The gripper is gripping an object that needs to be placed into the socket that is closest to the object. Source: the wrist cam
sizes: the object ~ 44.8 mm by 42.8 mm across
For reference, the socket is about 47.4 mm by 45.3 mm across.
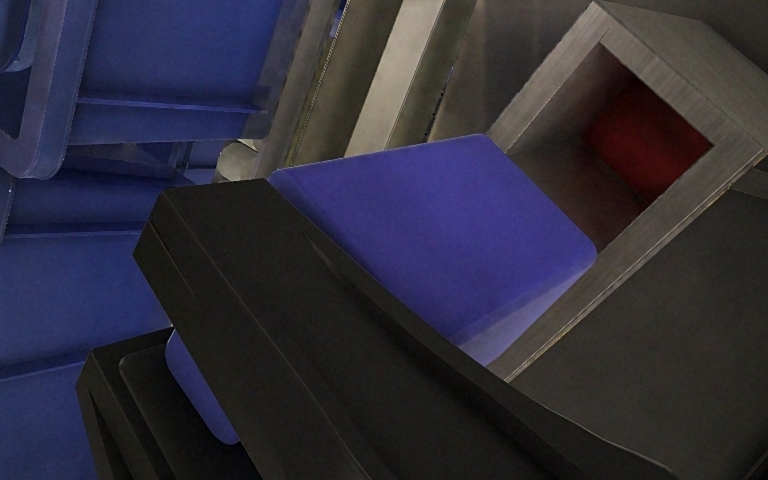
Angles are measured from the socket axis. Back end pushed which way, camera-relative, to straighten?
Toward the camera.
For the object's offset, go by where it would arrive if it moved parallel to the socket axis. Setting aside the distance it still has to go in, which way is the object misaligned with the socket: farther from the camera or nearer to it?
Farther
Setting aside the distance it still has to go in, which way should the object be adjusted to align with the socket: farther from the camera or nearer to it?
Nearer
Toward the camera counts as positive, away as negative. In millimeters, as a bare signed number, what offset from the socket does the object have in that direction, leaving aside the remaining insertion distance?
-15
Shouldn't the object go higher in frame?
Yes
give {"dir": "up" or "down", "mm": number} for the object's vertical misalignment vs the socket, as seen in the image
{"dir": "down", "mm": 14}
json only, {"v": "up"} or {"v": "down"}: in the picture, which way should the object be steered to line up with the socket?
{"v": "up"}
